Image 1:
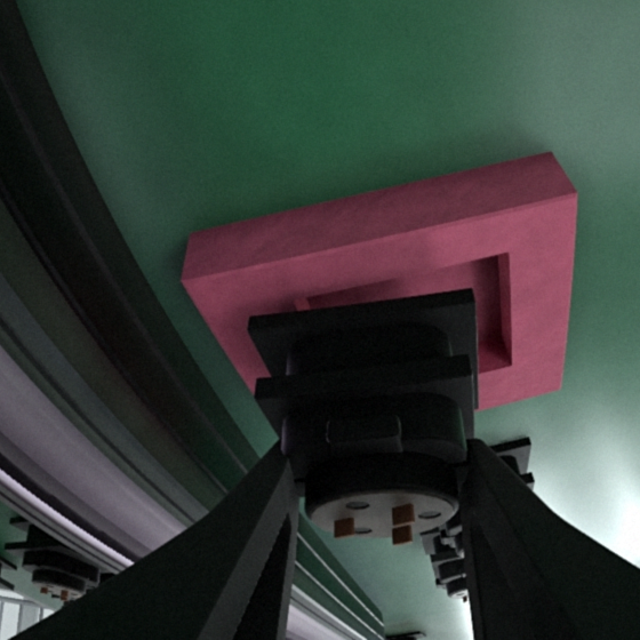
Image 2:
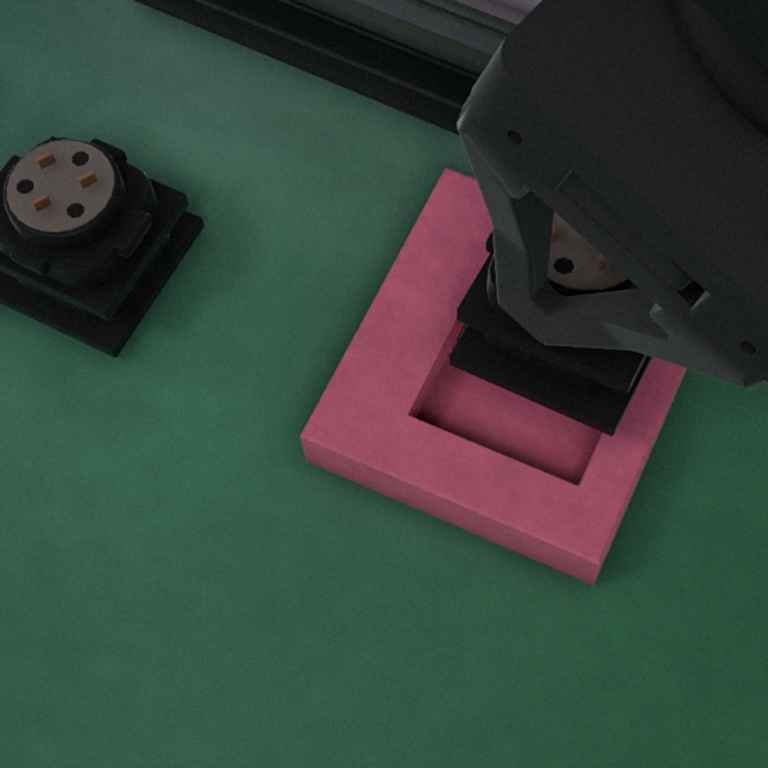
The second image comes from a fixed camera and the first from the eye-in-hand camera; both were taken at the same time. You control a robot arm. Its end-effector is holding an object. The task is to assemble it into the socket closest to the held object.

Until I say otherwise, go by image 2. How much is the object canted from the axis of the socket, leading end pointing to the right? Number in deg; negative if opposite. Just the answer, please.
-1
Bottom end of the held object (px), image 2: (569, 327)
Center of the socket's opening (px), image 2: (530, 368)
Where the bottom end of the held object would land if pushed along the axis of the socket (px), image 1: (370, 334)
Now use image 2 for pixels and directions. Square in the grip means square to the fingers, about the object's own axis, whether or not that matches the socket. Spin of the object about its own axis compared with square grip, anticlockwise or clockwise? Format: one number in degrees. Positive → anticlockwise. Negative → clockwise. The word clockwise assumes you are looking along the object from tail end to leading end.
9
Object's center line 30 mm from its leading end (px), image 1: (381, 490)
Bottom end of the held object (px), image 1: (374, 362)
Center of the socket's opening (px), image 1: (415, 338)
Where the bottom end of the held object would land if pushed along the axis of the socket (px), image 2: (566, 342)
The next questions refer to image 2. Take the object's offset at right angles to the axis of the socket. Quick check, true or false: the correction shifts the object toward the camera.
True
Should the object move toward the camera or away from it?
toward
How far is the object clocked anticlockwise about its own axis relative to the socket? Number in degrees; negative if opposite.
-2
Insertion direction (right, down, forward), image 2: [0.05, 0.43, 0.90]
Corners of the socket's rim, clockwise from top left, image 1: (292, 299), (509, 251), (512, 365), (341, 403)
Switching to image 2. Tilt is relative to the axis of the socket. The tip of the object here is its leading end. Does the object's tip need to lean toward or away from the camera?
It needs to lean away from the camera.
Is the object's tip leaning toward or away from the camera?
It's leaning toward the camera.
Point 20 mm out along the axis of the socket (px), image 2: (534, 329)
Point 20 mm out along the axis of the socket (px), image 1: (430, 411)
